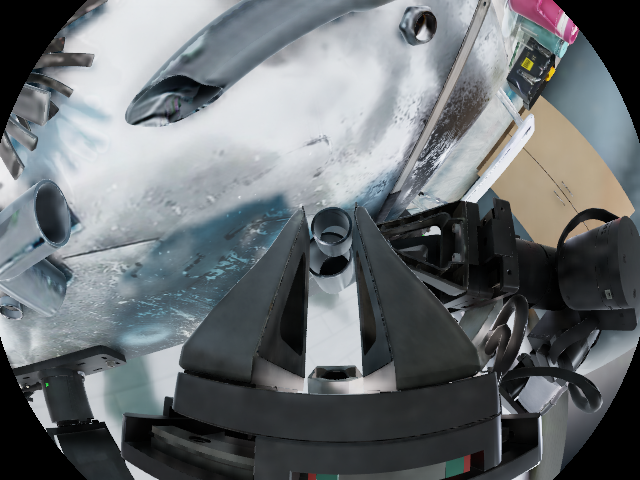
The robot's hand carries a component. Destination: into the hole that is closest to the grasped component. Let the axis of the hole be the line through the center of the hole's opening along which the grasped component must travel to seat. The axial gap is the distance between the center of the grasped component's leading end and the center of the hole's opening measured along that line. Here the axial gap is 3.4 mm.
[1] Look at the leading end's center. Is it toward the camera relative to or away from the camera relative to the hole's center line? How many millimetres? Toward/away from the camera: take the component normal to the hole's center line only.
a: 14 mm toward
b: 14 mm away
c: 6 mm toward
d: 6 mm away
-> d

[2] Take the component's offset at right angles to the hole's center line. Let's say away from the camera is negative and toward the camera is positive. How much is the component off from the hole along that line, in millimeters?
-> -6 mm

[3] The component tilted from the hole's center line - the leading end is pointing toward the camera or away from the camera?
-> away

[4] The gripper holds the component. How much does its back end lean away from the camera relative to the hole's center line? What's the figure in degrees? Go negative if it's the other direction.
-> -6.9
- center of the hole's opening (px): [327, 254]
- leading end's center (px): [334, 240]
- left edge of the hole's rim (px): [306, 259]
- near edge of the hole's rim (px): [332, 274]
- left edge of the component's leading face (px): [318, 244]
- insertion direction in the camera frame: [0.13, 0.39, 0.91]
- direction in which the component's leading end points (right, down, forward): [0.13, 0.27, 0.95]
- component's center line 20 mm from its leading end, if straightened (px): [331, 223]
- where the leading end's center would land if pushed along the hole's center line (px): [335, 242]
